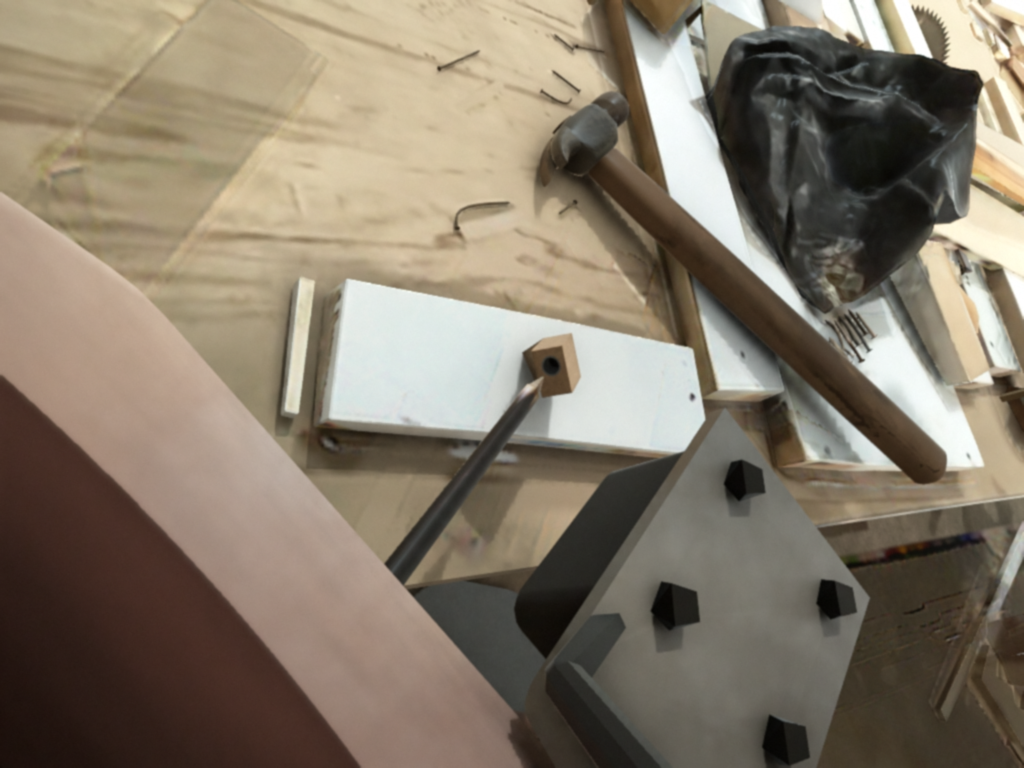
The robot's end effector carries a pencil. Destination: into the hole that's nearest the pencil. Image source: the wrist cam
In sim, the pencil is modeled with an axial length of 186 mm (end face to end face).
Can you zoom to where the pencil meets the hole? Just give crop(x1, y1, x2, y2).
crop(480, 330, 580, 430)
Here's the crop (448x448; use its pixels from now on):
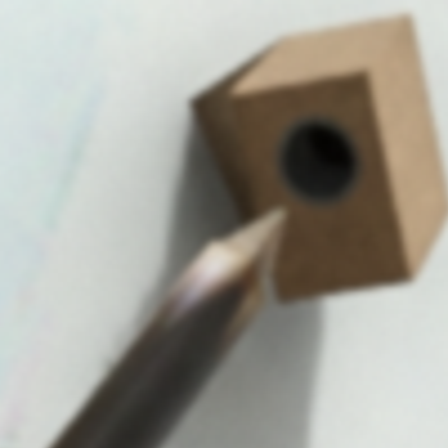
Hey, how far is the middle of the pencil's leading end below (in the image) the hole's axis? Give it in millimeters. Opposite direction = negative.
2.6
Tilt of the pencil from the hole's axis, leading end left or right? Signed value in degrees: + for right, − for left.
8
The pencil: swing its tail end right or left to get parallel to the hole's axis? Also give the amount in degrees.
right, 8°
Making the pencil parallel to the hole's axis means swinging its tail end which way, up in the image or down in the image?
up
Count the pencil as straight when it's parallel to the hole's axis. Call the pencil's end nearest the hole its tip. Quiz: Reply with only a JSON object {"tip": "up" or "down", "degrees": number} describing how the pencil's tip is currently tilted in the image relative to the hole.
{"tip": "up", "degrees": 10}
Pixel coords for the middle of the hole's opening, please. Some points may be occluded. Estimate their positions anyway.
(317, 161)
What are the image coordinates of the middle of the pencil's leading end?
(282, 212)
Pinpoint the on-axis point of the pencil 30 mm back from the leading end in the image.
(166, 364)
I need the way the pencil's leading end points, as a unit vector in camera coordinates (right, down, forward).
[0.36, -0.42, 0.83]
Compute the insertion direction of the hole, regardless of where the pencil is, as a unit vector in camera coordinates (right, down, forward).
[0.23, -0.26, 0.94]
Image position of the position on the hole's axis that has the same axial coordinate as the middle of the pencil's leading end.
(300, 184)
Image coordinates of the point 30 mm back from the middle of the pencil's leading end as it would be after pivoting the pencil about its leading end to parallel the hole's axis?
(213, 306)
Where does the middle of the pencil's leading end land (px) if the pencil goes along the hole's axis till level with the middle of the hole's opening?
(300, 187)
